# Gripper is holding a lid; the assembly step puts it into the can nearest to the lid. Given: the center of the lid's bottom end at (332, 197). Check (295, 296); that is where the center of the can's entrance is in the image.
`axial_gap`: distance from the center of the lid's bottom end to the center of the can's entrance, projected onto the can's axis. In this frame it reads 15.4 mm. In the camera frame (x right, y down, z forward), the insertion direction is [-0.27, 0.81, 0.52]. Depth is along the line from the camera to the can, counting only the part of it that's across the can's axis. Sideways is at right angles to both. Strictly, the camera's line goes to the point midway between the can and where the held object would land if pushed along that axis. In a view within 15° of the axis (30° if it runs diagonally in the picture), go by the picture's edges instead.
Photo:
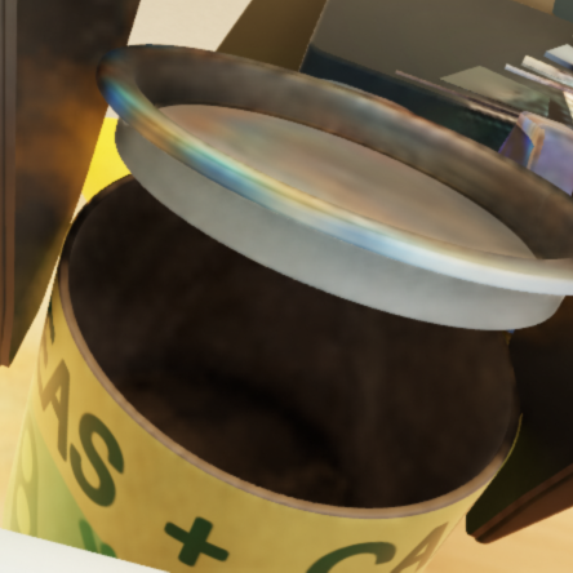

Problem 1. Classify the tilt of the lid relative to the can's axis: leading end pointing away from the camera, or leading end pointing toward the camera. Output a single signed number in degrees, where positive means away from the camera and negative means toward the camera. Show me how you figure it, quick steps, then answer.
If it were straight, the lid would be seen about 59° from end-on
It's seen about 73° from end-on
Its upper end leans 73 - 59 = 14° away from the camera, so its leading end points toward the camera
So: -14
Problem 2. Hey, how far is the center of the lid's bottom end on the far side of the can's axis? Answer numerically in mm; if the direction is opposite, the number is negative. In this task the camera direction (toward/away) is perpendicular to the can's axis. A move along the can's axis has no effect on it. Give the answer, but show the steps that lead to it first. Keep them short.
Leading end at (332, 197), can at (295, 296)
Gap along the axis ≈ 15.4 mm
Pushed straight in, it lands at (294, 284)
Its miss has a component of 10.9 px away from the camera
Scale that way ≈ 4.44 px/mm
Offset = 10.9 / 4.44 = 2.5 mm
So: 2.5
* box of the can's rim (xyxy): [67, 165, 511, 507]
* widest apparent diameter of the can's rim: 474 px
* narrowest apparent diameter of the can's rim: 297 px
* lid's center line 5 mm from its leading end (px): (346, 163)
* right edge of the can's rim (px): (513, 399)
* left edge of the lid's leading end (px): (130, 115)
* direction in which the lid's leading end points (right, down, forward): [-0.31, 0.90, 0.30]
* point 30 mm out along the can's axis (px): (378, 112)
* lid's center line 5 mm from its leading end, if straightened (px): (346, 166)
